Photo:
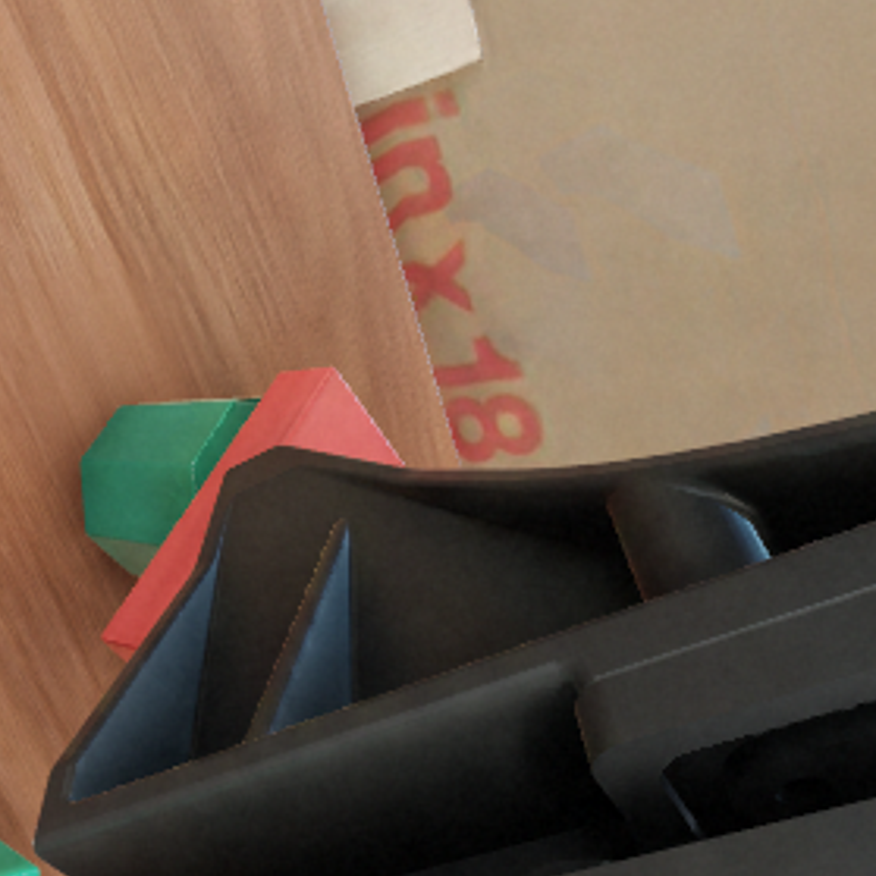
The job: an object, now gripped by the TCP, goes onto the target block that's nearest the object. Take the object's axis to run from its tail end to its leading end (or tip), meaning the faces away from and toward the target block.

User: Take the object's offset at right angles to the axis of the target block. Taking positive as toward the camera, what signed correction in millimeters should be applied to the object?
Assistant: -10.4 mm
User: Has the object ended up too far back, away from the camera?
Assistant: No
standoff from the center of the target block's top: 4.5 mm
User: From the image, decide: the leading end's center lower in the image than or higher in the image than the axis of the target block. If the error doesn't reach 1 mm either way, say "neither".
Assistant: lower
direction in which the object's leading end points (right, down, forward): [-0.66, 0.00, 0.75]
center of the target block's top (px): (271, 494)
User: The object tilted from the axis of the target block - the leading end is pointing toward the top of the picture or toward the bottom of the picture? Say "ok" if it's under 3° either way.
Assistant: ok
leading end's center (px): (240, 543)
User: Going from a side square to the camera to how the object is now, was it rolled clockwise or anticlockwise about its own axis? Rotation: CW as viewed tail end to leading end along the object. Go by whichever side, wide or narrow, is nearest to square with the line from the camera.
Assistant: clockwise
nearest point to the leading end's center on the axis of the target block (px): (287, 496)
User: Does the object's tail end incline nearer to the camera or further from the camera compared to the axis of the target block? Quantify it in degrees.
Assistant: 0°
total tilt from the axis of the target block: 1°
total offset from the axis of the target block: 14.2 mm
